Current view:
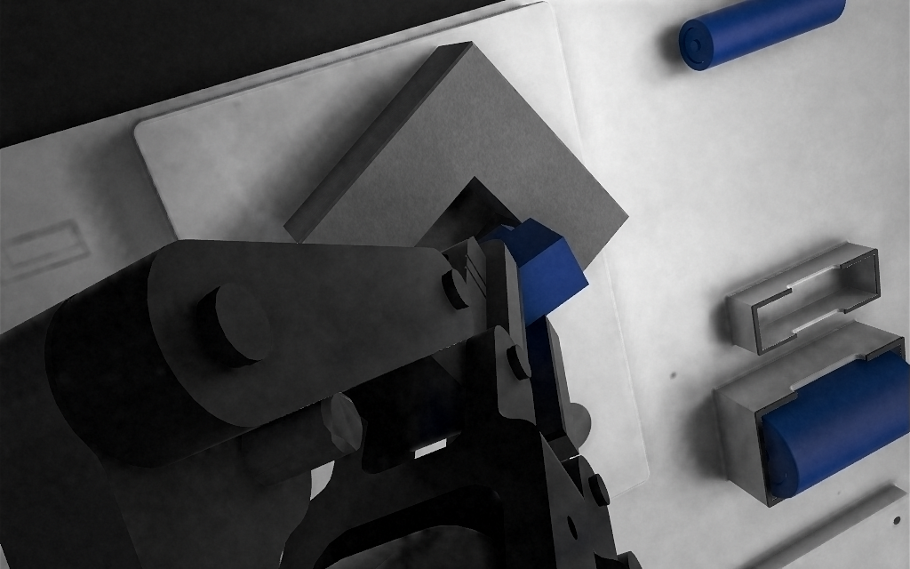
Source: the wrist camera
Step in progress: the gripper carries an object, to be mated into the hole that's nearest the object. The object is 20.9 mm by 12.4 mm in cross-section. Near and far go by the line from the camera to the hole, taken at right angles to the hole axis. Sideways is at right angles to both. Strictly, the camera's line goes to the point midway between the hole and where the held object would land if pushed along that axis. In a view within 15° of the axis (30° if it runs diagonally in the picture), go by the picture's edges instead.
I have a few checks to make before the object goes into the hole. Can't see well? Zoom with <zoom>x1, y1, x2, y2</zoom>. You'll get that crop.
<zoom>300, 150, 590, 440</zoom>
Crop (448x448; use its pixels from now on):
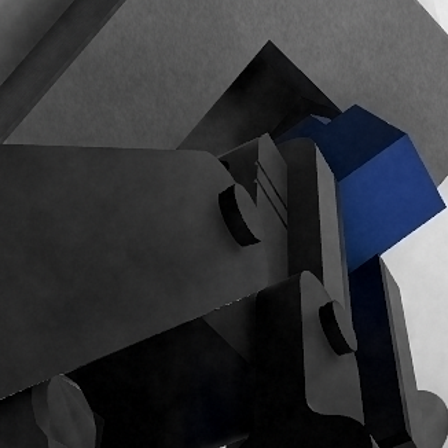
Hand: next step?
Tilt the object's tail end 5° toward the top of the picture, pivoting on its leading end. Roll it 14° anticlockwise, as seen from its tail end. Move the object 5.4 mm toward the viewer. Then push it straight in.
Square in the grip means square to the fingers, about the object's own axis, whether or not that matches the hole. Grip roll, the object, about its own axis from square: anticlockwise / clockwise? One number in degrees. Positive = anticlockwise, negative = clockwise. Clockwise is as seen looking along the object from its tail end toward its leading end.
0
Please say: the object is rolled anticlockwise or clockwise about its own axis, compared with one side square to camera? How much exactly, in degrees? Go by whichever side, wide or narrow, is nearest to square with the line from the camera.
18° clockwise
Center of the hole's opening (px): (252, 141)
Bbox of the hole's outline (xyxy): [156, 39, 342, 239]
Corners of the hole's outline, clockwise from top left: (269, 39), (342, 112), (235, 239), (156, 171)
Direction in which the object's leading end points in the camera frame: [-0.32, -0.32, 0.89]
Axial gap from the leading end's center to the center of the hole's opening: 3.0 mm
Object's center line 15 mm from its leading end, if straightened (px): (332, 182)
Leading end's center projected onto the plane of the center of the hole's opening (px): (281, 156)
